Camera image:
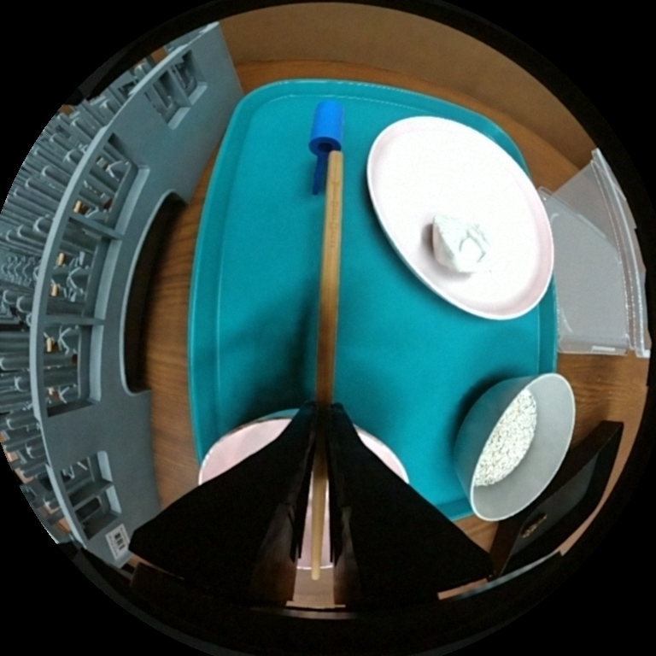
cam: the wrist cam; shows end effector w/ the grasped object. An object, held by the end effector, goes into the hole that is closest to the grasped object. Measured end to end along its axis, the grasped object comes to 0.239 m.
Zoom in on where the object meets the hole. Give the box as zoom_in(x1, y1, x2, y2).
zoom_in(280, 100, 380, 200)
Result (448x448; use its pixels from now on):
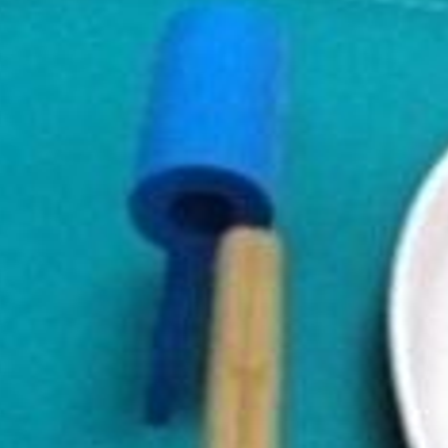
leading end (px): [249, 244]
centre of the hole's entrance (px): [200, 213]
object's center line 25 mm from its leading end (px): [241, 406]
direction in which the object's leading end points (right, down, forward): [0.05, -1.00, 0.06]
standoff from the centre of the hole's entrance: 8.0 mm
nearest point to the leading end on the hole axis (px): [195, 257]
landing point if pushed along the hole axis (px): [253, 200]
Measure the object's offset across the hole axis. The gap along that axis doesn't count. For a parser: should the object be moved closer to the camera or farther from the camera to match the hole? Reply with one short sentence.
It should be moved farther from the camera.
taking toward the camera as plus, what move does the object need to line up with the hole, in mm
-3.2 mm
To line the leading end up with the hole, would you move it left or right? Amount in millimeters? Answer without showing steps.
left, 6.1 mm
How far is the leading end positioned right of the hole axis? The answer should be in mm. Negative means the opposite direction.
+6.1
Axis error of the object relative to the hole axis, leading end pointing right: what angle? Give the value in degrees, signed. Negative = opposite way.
-1
